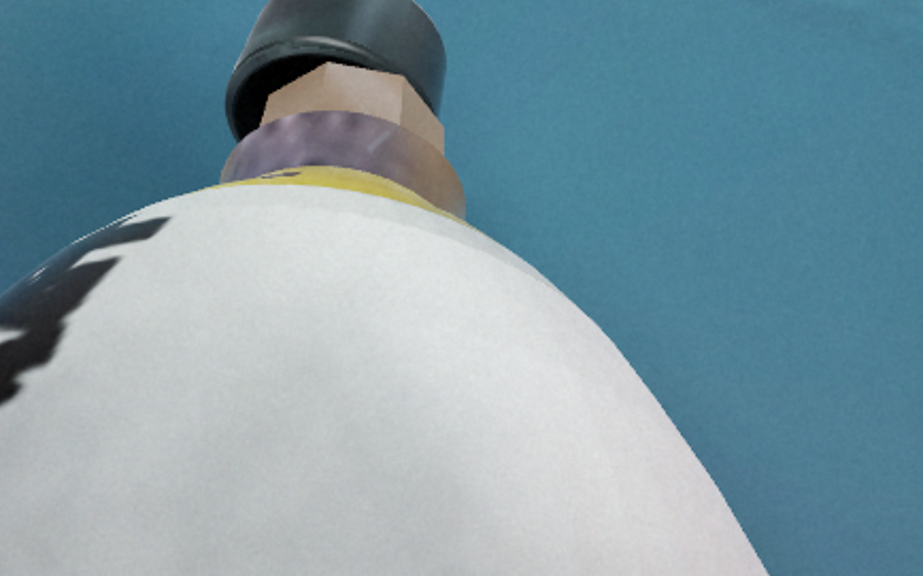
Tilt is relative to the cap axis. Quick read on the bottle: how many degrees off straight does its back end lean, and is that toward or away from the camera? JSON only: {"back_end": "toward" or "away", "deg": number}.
{"back_end": "toward", "deg": 6}
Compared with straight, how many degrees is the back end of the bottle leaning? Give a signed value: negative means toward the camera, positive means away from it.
-6°
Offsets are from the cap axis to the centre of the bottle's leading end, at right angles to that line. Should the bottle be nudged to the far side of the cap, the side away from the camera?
Yes
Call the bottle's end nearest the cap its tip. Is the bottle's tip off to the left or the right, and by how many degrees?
The left, 4°
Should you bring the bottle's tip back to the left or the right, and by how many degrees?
The right, 4°
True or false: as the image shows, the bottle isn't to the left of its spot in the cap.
True
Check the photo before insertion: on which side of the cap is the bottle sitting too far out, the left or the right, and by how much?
The right, 3.4 mm
